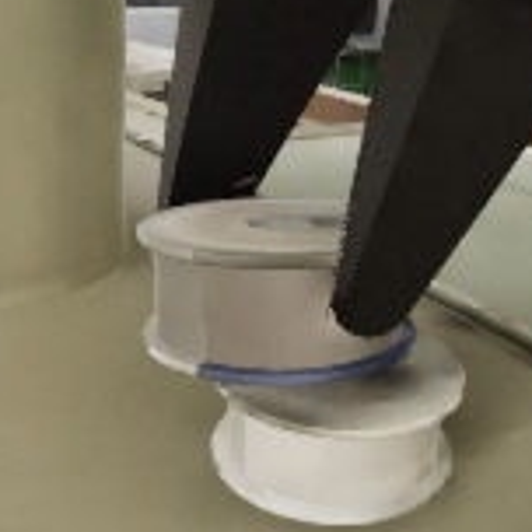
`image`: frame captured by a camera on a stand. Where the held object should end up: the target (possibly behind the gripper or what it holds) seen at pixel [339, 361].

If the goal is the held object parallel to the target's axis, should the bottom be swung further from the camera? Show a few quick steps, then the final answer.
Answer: If it were straight, the held object would be seen about 64° from end-on
It's seen about 70° from end-on
Its top leans 70 - 64 = 6° further from the camera, so its bottom points nearer to the camera
=> yes
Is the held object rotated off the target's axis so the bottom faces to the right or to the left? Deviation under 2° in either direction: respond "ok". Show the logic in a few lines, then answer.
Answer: Bottom at (279, 334)
10 mm back along its center line: (279, 230)
If it were straight, that would be at (284, 233)
The difference has a component of 5.0 px to the left
At about 11.09 px/mm, that's 5.0 / 11.09 = 0.5 mm
Its top leans asin(0.5 / 10) = 3° that way, so its bottom points to the right
=> right
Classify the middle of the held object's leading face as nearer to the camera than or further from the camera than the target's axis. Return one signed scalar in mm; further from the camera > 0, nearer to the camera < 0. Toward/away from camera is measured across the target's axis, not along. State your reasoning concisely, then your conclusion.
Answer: Bottom at (279, 334), target at (339, 361)
Gap along the axis ≈ 4.3 mm
Pushed straight on, it lands at (277, 374)
Its miss has a component of 16.4 px nearer to the camera
Scale that way ≈ 4.75 px/mm
Offset = 16.4 / 4.75 = 3.5 mm
=> -3.5
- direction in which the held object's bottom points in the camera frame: [-0.03, 0.95, 0.30]
